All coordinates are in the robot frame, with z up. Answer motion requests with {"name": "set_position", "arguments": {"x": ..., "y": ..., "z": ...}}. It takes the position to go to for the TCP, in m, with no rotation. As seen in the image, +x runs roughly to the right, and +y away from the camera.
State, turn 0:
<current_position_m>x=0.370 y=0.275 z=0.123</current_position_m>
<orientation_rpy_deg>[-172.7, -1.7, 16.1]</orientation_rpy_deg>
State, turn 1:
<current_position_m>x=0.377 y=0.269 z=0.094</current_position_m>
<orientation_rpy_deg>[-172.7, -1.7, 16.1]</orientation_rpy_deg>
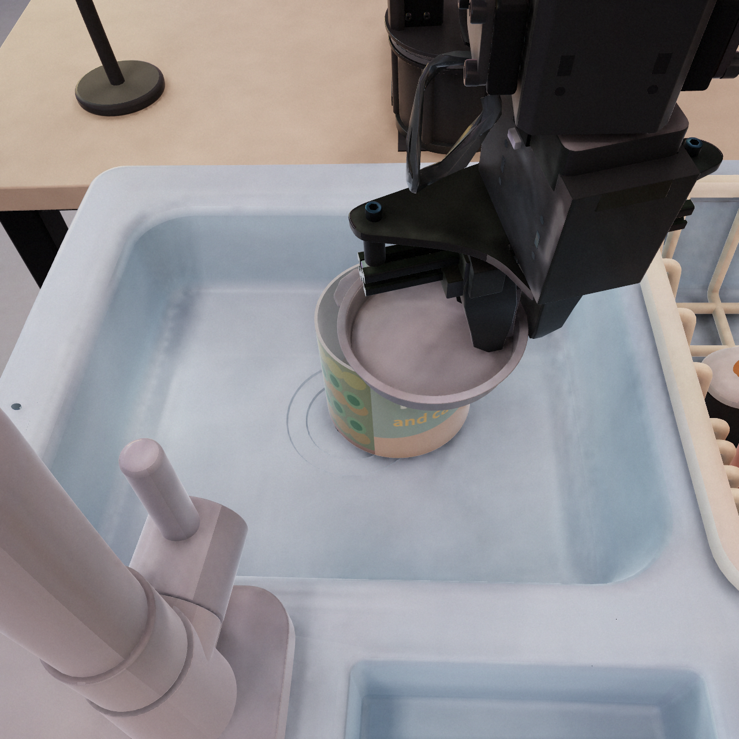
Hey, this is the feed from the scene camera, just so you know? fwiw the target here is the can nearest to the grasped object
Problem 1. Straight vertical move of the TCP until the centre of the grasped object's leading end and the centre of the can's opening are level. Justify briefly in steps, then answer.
Now at x=0.377 y=0.269 z=0.094
Move by x=0.000 y=0.000 z=-0.004
x: 0.377 + 0.000 = 0.377
y: 0.269 + 0.000 = 0.269
z: 0.094 - 0.004 = 0.090
Answer: {"name": "set_position", "arguments": {"x": 0.377, "y": 0.269, "z": 0.090}}
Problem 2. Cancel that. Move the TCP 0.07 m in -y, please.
{"name": "set_position", "arguments": {"x": 0.377, "y": 0.199, "z": 0.094}}
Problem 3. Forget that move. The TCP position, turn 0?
x=0.370 y=0.275 z=0.123
